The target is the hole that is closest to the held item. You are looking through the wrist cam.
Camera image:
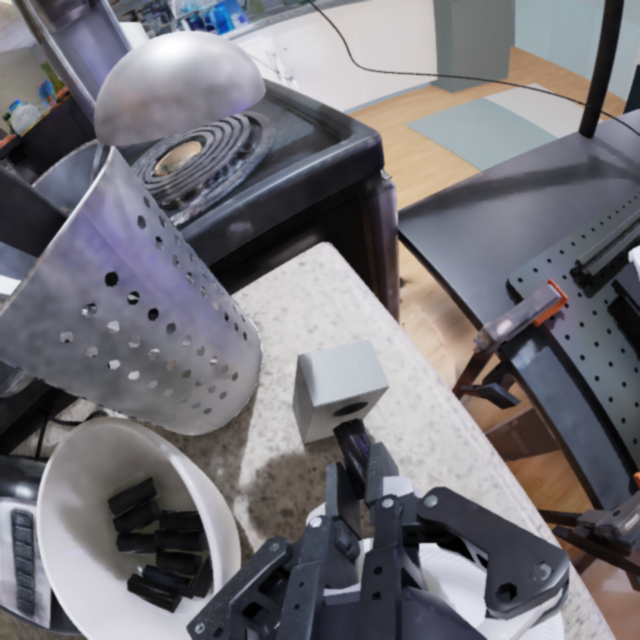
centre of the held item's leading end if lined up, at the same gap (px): (353, 417)
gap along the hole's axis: 4.3 mm
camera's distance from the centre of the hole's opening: 16.4 cm

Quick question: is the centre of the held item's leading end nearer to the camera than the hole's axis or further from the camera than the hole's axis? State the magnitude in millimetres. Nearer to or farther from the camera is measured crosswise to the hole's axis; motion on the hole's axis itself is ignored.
9.3 mm further

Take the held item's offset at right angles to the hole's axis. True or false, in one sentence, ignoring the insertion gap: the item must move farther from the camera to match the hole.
False, it must not move farther from the camera.
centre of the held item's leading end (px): (347, 423)

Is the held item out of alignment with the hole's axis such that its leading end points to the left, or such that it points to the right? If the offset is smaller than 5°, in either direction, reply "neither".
neither

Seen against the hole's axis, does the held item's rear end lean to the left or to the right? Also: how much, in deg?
0°
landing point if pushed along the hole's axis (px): (344, 415)
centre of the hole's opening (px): (350, 409)
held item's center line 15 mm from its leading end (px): (356, 450)
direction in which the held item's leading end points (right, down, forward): [-0.29, -0.81, 0.51]
